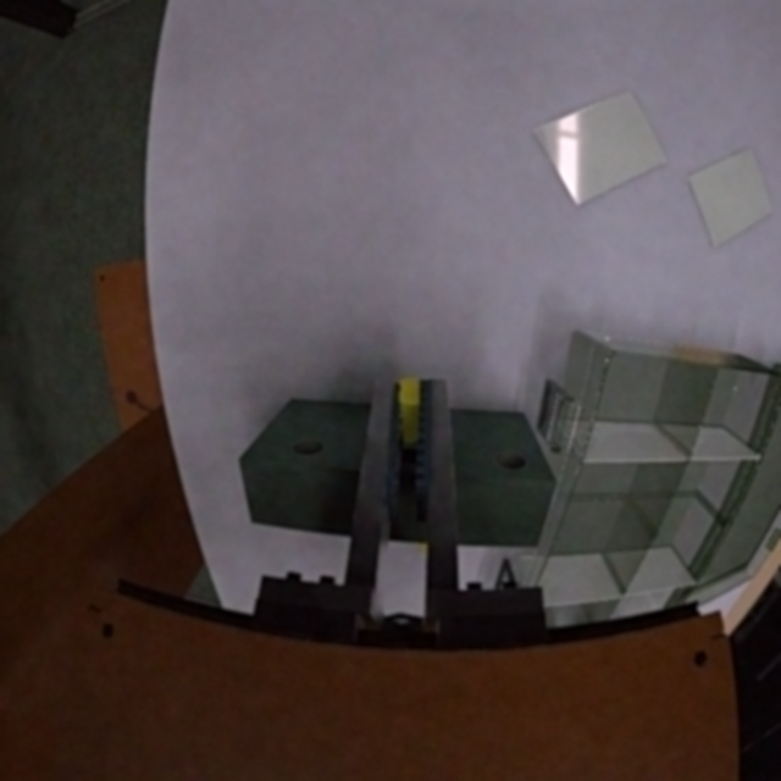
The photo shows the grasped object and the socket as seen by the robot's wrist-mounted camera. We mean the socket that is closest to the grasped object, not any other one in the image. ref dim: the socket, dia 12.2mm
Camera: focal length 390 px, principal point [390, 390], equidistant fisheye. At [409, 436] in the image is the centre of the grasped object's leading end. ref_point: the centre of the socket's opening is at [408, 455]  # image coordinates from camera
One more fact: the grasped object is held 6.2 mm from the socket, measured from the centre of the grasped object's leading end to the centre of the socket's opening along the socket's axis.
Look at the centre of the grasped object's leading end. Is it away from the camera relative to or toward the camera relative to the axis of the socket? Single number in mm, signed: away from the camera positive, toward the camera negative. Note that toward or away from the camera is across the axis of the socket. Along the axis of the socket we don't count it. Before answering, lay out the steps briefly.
Leading end at [409, 436], socket at [408, 455]
Gap along the axis ≈ 6.2 mm
Pushed straight in, it lands at [408, 450]
Its miss has a component of 5.1 px away from the camera
Scale that way ≈ 1.32 px/mm
Offset = 5.1 / 1.32 = 3.9 mm
Answer: 3.9
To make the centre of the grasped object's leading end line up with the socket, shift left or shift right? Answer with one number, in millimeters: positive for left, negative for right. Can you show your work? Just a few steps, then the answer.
Leading end at [409, 436], socket at [408, 455]
Gap along the axis ≈ 6.2 mm
Pushed straight in, it lands at [408, 450]
Its miss has a component of 0.3 px left
Scale that way ≈ 2.64 px/mm
Offset = 0.3 / 2.64 = 0.1 mm
Answer: -0.1
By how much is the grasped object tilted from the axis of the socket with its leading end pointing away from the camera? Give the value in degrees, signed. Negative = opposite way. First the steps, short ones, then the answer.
If it were straight, the grasped object would be seen about 62° from end-on
It's seen about 39° from end-on
Its tail end leans 62 - 39 = 23° toward the camera, so its leading end points away from the camera
Answer: 23
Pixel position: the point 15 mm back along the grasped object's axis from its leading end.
[410, 409]
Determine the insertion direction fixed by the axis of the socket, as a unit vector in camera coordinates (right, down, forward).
[-0.02, 0.93, 0.36]
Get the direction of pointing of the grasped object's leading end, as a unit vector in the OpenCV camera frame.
[0.00, 0.71, 0.70]
